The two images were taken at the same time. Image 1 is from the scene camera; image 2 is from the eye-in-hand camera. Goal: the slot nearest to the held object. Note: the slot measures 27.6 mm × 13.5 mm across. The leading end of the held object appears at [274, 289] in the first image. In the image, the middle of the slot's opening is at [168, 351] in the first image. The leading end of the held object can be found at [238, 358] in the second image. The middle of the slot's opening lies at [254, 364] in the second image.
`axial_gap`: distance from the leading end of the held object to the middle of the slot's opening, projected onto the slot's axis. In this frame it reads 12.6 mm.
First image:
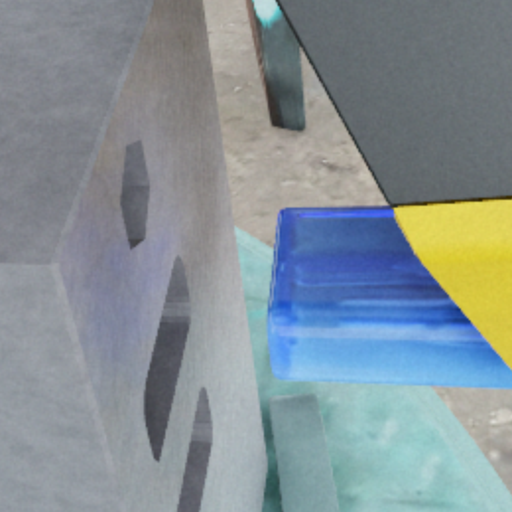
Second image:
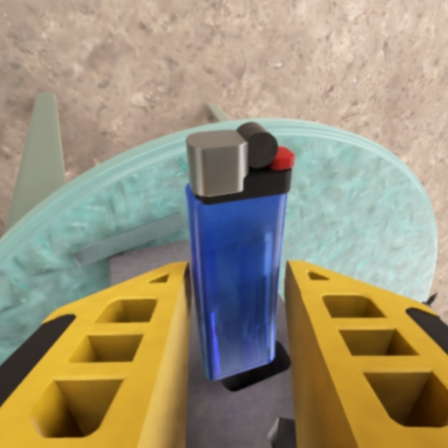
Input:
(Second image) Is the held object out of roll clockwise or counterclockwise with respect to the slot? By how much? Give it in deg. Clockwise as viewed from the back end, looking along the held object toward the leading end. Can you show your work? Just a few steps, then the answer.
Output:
Across its leading end, its midline runs from [202, 367] to [272, 349]
Matched to the slot, that would run from [203, 370] to [270, 346]
So it's rolled about 5° clockwise
Answer: clockwise, 5°
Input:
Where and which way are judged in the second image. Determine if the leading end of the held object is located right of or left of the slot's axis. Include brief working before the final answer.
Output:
Leading end at [238, 358], slot at [254, 364]
Gap along the axis ≈ 12.6 mm
Pushed straight in, it lands at [237, 381]
Its miss has a component of 16.2 px left
Scale that way ≈ 2.74 px/mm
Offset = 16.2 / 2.74 = 5.9 mm
Answer: left
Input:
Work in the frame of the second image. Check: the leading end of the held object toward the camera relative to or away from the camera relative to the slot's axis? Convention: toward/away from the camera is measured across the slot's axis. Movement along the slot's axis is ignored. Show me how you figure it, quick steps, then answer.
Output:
The second image: leading end at [238, 358], slot at [254, 364]
The first image: leading end at [274, 289], slot at [168, 351]
Let g be the gap along the axis, d the offset away from the second image's camera, and s the offset to the right in the second image
s ≈ -5.9 mm
In the second image it looks 1.3 mm out along the axis: 0.56 g + 0.83 d + 0.03 s = 1.3
In the first image it looks 13.0 mm out along the axis: 0.98 g + 0.08 d - 0.2 s = 13.0
Solving: g = 12.6 mm, d = -6.7 mm
Answer: toward
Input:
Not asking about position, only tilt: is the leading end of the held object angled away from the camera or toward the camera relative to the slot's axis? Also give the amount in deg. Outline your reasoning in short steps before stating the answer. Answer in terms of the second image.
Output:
If it were straight, the held object would be seen about 35° from end-on
It's seen about 33° from end-on
Its back end leans 35 - 33 = 2° toward the camera, so its leading end points away from the camera
Answer: away, 2°
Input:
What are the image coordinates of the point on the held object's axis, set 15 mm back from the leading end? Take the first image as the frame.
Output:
[402, 289]
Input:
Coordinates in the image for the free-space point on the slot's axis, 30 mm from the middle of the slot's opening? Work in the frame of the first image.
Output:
[423, 365]
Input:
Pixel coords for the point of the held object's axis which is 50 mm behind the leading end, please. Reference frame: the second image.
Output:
[239, 240]
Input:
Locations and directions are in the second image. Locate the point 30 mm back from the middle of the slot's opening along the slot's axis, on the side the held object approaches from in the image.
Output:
[258, 306]
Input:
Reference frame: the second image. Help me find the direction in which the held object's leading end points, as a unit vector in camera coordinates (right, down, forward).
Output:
[0.00, 0.88, 0.47]
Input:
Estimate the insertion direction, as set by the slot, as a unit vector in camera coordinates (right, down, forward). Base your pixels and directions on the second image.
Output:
[-0.01, 0.89, 0.45]
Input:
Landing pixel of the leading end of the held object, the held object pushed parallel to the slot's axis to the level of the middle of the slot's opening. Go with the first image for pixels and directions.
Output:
[175, 286]
